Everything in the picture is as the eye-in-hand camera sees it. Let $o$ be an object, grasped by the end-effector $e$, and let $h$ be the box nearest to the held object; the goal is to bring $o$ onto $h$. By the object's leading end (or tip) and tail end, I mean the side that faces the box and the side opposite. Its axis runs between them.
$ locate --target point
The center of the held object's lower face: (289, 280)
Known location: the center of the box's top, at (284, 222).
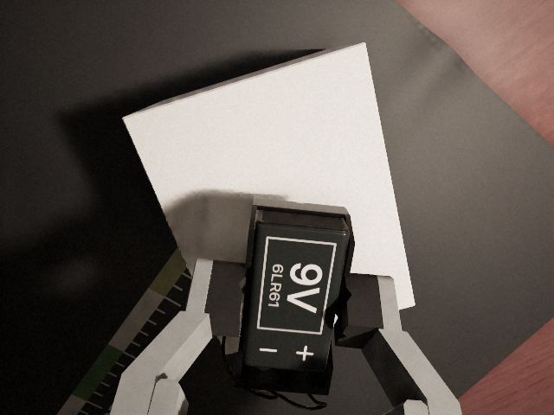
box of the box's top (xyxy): [119, 40, 416, 356]
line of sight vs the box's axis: 24 degrees
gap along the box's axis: 23 mm
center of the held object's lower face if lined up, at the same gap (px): (288, 250)
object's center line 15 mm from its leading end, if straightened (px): (293, 307)
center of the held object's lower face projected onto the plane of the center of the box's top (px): (285, 248)

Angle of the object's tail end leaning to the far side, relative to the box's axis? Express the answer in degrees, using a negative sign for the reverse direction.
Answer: -4

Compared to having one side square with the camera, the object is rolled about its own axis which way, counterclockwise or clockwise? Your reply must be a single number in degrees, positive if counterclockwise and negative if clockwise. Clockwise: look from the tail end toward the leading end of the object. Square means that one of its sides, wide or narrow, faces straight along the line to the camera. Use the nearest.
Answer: -10

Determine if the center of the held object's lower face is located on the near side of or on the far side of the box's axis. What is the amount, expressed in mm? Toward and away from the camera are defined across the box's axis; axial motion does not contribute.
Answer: 11 mm to the far side
